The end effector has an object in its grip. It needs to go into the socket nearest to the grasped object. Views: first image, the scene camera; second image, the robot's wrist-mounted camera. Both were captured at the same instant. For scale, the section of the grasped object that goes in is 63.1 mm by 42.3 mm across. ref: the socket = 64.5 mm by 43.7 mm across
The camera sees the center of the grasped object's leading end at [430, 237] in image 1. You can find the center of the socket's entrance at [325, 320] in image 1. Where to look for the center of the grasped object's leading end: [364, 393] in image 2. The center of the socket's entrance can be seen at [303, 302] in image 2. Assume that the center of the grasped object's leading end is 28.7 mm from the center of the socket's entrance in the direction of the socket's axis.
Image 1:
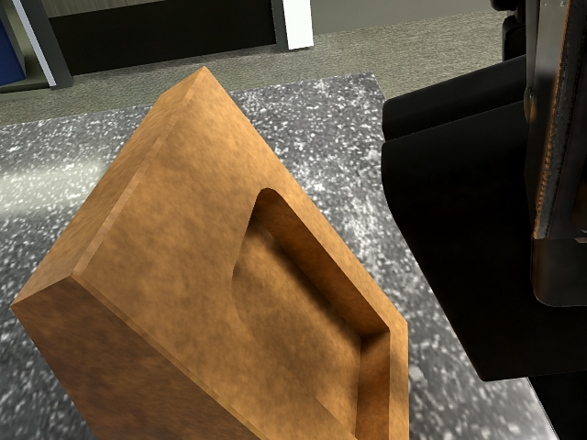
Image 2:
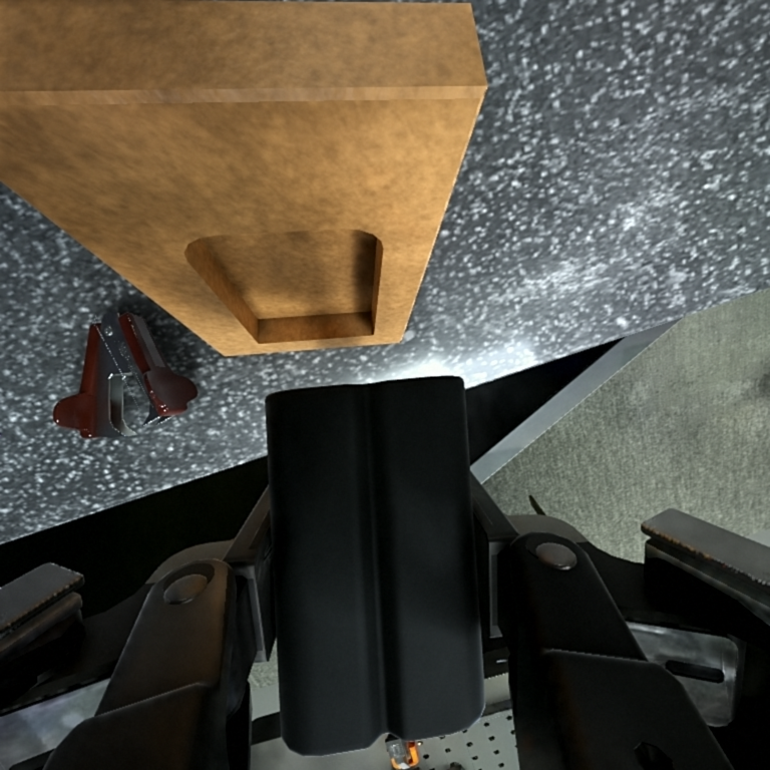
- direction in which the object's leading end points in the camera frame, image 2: [-0.10, -0.99, 0.10]
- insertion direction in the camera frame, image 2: [-0.10, -0.97, 0.21]
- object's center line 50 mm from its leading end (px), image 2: [382, 581]
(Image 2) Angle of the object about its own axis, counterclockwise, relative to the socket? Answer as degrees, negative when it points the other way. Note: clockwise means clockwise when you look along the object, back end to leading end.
+1
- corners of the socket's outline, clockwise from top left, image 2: [166, 237], [385, 226], [374, 335], [258, 344]
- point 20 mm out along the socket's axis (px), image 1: [398, 295]
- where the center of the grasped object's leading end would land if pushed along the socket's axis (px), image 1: [330, 275]
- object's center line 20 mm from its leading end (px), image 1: [514, 212]
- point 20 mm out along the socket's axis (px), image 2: [308, 368]
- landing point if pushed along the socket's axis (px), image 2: [355, 298]
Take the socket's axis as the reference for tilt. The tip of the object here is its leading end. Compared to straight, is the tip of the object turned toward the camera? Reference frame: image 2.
Yes
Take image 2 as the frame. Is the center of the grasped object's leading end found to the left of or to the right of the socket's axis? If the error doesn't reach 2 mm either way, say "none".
right
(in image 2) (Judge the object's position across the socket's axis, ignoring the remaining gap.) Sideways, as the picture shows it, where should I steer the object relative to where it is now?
Further left
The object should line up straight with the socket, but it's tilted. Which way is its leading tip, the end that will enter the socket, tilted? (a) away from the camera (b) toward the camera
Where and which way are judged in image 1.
b
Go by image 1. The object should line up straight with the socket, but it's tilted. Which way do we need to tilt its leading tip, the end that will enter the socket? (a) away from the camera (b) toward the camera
a
